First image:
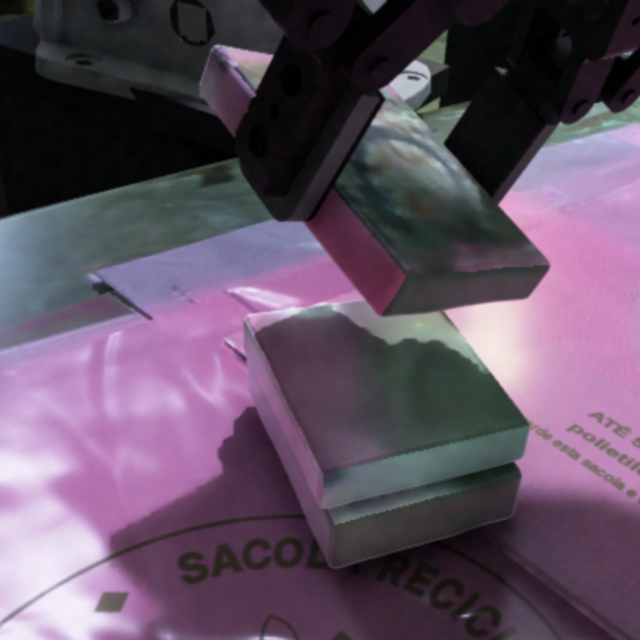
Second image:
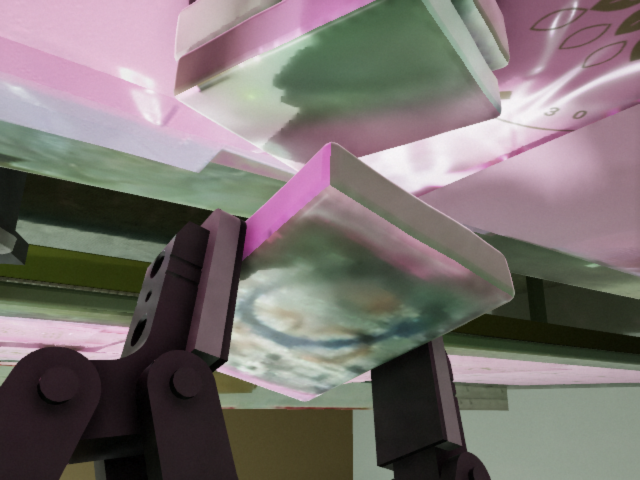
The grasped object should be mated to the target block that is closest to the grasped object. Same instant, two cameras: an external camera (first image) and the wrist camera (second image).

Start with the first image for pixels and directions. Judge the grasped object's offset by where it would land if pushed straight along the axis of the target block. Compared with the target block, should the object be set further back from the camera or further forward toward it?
Further forward
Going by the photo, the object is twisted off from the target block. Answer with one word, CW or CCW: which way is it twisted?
CCW
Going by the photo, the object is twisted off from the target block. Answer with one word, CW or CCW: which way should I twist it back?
CW
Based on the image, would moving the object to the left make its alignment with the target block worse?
Yes
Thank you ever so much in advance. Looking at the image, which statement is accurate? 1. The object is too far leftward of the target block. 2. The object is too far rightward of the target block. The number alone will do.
1
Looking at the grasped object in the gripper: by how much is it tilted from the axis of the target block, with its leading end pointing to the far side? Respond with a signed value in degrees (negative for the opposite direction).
3
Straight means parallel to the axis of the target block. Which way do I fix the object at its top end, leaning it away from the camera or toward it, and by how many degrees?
Away from the camera, 3°
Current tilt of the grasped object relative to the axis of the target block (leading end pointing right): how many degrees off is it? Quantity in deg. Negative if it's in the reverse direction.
-22
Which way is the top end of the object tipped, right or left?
It's tipped right.
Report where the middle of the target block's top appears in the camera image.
[383, 366]
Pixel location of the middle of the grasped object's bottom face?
[368, 201]
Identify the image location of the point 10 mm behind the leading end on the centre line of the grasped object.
[386, 171]
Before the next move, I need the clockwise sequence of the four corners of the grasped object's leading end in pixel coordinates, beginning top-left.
[192, 90], [361, 113], [527, 302], [378, 323]
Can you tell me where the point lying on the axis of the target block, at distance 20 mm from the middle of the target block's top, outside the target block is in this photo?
[389, 307]
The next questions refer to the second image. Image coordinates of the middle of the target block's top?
[340, 108]
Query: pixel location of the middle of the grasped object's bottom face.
[316, 280]
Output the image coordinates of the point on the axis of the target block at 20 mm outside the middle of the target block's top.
[339, 174]
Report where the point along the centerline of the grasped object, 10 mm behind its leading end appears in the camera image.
[314, 312]
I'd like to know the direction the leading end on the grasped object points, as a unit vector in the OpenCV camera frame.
[0.04, -0.76, 0.64]
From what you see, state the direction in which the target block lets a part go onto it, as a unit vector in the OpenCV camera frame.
[0.02, -0.95, 0.31]
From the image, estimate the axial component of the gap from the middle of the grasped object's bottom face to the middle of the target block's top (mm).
46.9
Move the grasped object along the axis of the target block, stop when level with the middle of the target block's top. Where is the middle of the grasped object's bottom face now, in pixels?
[319, 124]
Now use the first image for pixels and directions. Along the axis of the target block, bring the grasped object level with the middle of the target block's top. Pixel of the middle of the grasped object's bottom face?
[358, 348]
